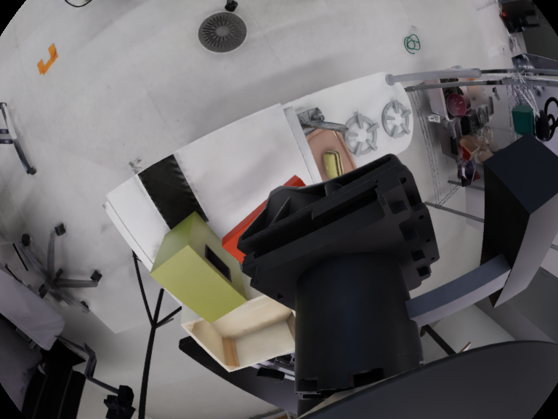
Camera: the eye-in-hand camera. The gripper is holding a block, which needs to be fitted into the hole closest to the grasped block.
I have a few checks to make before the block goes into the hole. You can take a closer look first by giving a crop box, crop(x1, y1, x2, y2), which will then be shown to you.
crop(180, 200, 280, 300)
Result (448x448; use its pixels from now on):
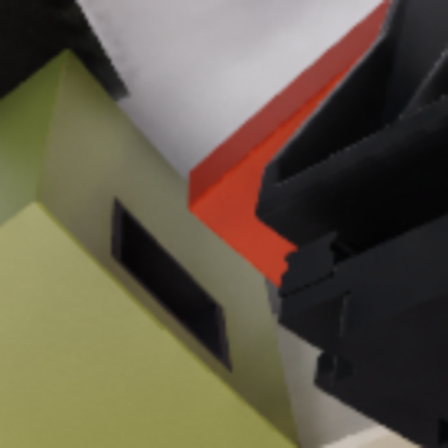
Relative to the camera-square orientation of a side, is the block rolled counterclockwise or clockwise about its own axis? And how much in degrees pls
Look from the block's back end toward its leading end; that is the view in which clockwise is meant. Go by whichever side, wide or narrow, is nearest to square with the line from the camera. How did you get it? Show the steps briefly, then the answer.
Across its leading end, its midline runs from [186, 190] to [278, 270]
Square to the camera, that would run from [190, 181] to [276, 281]
So it's rolled about 24° counterclockwise
So: counterclockwise, 24°
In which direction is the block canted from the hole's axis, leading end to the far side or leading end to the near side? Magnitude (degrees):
far side, 5°
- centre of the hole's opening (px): [171, 284]
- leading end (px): [233, 231]
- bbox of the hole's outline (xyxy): [120, 208, 222, 359]
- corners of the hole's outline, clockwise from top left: [122, 208], [215, 304], [222, 359], [120, 260]
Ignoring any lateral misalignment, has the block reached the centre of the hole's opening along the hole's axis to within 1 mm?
no
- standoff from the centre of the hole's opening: 19.3 mm
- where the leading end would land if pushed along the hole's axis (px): [162, 281]
